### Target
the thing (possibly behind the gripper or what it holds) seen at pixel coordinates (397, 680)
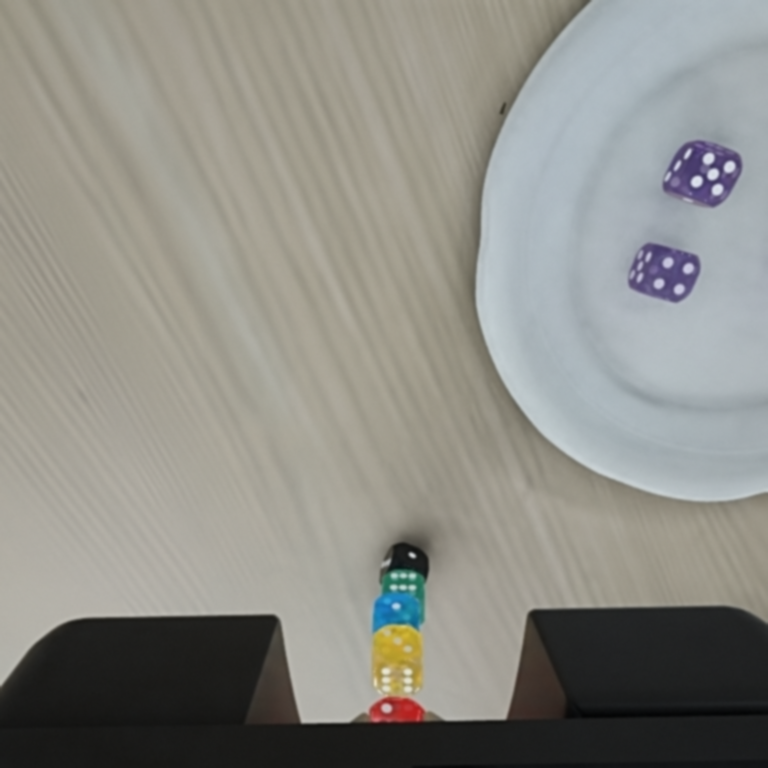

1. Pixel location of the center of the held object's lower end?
(395, 714)
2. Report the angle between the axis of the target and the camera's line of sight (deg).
46
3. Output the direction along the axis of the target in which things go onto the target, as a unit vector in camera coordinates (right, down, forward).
[0.04, -0.32, 0.95]
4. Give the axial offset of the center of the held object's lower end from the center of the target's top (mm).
10.2
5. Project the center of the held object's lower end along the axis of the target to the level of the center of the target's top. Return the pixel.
(396, 682)
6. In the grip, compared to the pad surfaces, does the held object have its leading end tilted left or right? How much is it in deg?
Unclear from this view: somewhere between 25° left and 9° right. I'd look again from closer, or from another side.
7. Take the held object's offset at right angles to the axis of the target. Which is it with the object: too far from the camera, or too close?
Too far from the camera, 0.7 mm.
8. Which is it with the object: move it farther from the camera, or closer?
Move it closer to the camera, 0.7 mm.
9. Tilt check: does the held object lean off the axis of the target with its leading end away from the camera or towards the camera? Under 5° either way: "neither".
neither
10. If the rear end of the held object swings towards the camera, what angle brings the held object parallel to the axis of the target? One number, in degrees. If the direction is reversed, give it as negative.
+2
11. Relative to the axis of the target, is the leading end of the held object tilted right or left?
left
